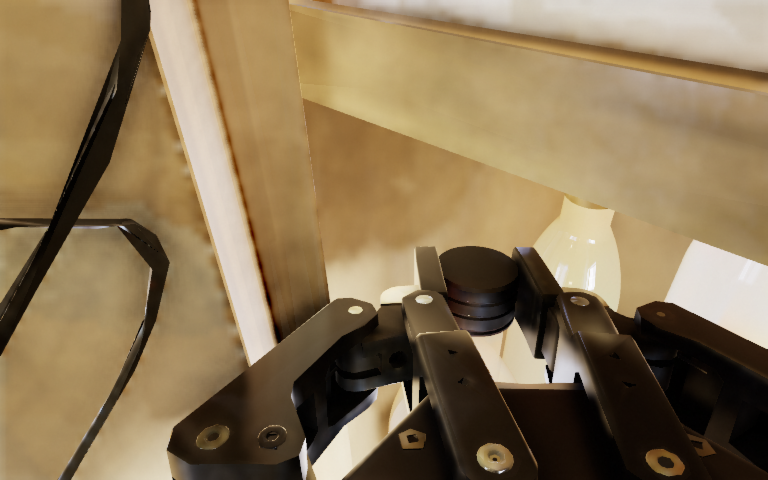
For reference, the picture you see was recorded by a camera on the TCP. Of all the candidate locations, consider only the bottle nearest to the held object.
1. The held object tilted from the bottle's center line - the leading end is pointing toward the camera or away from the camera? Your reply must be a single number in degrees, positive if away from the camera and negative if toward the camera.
-8.0
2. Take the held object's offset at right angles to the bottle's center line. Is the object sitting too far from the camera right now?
No
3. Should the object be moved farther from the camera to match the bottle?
Yes
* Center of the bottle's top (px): (470, 328)
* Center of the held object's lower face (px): (472, 310)
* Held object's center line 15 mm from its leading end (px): (475, 275)
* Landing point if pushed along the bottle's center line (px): (468, 338)
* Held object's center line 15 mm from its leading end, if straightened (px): (475, 279)
